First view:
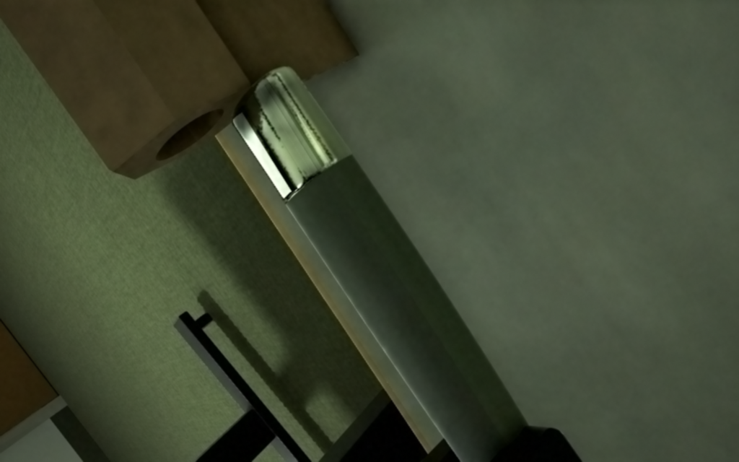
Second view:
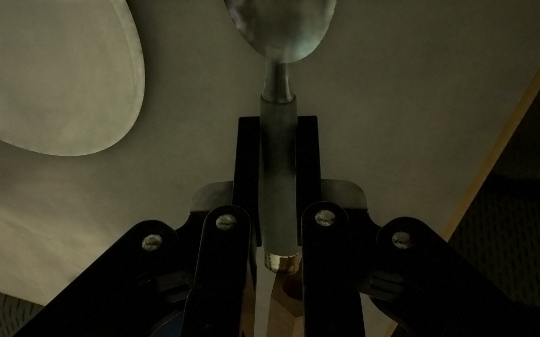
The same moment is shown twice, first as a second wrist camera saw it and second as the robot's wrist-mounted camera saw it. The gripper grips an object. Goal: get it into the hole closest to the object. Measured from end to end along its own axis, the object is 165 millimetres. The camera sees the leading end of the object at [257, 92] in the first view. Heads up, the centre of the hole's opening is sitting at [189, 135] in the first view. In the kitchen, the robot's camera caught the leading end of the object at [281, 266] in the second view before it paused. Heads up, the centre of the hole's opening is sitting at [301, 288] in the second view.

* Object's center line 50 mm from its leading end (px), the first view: [432, 353]
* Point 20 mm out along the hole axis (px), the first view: [259, 236]
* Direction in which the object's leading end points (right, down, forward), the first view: [-0.56, -0.83, -0.01]
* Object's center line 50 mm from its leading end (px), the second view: [280, 197]
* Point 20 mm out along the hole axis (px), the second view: [306, 263]
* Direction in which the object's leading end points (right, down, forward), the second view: [0.03, 0.67, 0.74]
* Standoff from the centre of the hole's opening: 1 mm
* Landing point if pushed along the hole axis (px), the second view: [281, 267]
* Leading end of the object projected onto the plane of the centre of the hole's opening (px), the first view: [254, 87]
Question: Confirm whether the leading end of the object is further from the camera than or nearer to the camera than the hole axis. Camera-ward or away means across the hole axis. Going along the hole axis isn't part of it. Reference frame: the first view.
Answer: Nearer
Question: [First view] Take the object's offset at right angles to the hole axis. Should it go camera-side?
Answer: No.
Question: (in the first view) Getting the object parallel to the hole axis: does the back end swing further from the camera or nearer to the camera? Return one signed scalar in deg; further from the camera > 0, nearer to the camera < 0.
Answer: 5
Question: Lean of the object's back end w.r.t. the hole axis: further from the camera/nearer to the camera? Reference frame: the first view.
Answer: Nearer
